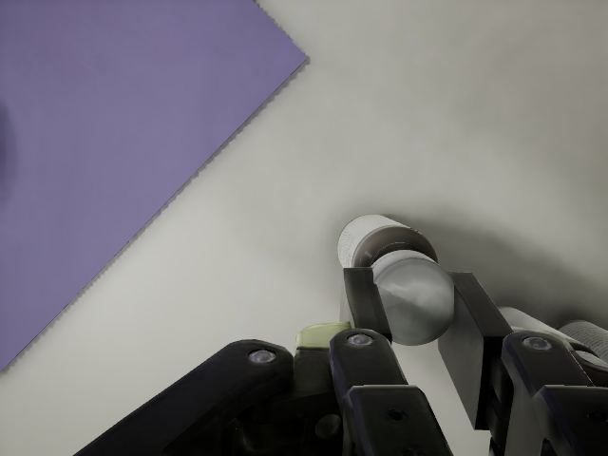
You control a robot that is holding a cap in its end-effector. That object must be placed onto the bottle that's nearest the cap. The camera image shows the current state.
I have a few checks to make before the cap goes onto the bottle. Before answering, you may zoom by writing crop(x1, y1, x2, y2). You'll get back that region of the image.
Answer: crop(350, 230, 500, 380)
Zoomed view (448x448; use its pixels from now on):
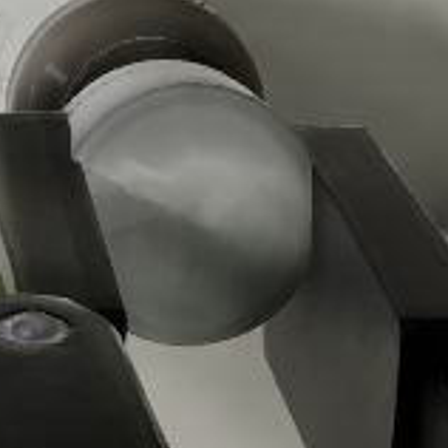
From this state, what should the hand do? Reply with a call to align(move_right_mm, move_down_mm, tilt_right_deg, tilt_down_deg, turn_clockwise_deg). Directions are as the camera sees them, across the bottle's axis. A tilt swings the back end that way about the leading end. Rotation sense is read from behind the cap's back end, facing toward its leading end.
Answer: align(0.9, -3.3, 0, -1, 0)
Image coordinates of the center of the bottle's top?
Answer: (157, 133)
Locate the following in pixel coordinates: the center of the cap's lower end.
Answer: (161, 185)
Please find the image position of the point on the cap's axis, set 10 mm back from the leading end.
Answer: (184, 208)
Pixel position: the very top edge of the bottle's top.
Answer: (158, 41)
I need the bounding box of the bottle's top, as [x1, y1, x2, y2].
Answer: [66, 41, 248, 223]
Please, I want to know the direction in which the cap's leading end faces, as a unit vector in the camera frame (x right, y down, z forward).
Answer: [-0.04, -0.10, 0.99]
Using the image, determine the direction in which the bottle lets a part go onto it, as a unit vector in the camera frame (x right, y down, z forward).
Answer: [-0.03, -0.07, 1.00]
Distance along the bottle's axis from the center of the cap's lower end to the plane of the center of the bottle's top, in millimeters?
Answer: Unclear from nearly end-on: roughly 2 to 21 mm. A side view would help.
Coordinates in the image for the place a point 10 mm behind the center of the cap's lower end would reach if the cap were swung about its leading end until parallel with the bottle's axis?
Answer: (183, 205)
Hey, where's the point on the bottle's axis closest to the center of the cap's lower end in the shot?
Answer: (172, 145)
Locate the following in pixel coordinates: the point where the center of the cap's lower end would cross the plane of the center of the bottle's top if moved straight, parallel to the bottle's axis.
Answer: (147, 170)
